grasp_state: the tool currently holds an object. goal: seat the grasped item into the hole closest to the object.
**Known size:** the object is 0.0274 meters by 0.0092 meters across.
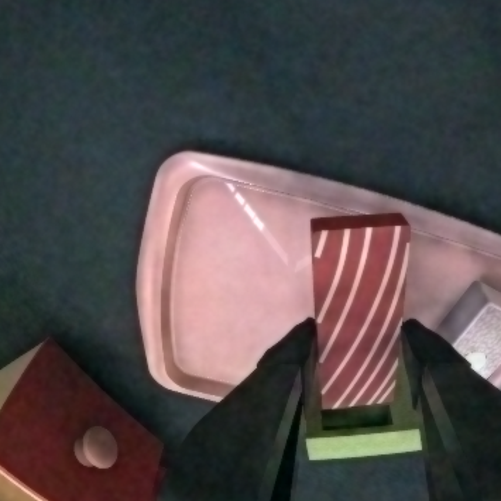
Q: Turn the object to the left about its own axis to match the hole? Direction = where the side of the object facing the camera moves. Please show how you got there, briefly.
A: Across its leading end, its midline runs from x=321, y=401 to x=390, y=393
Matched to the hole, that would run from x=320, y=399 to x=391, y=395
So it's rolled about 5° to the right
Answer: yes

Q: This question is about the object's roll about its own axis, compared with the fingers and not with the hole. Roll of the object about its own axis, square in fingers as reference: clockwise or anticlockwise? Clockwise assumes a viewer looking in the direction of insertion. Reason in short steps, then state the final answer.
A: Across its leading end, its midline runs from x=321, y=401 to x=390, y=393
Square in the fingers, that would run from x=320, y=397 to x=391, y=397
So it's rolled about 10° anticlockwise
Answer: anticlockwise

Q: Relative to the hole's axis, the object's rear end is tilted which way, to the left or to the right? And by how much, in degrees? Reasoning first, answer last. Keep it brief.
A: Leading end at x=356, y=397
50 mm back along its center line: x=358, y=289
If it were straight, that would be at x=355, y=289
The difference has a component of 3.7 px to the right
At about 3.27 px/mm, that's 3.7 / 3.27 = 1.1 mm
Its rear end leans asin(1.1 / 50) = 1° that way, so its leading end points to the left
Answer: right, 1°

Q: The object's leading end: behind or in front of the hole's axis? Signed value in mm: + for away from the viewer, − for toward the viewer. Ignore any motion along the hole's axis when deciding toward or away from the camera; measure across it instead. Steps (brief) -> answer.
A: Leading end at x=356, y=397, hole at x=356, y=417
Gap along the axis ≈ 11.9 mm
Pushed straight in, it lands at x=356, y=416
Its miss has a component of 1.5 px away from the viewer
Scale that way ≈ 1.9 px/mm
Offset = 1.5 / 1.9 = 0.8 mm
Answer: 0.8

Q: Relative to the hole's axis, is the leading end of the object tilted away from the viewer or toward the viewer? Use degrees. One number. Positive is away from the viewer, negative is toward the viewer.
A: 0
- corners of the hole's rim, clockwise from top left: x=320, y=410, x=389, y=404, x=393, y=424, x=321, y=430
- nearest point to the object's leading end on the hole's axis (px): x=356, y=399
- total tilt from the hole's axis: 1°
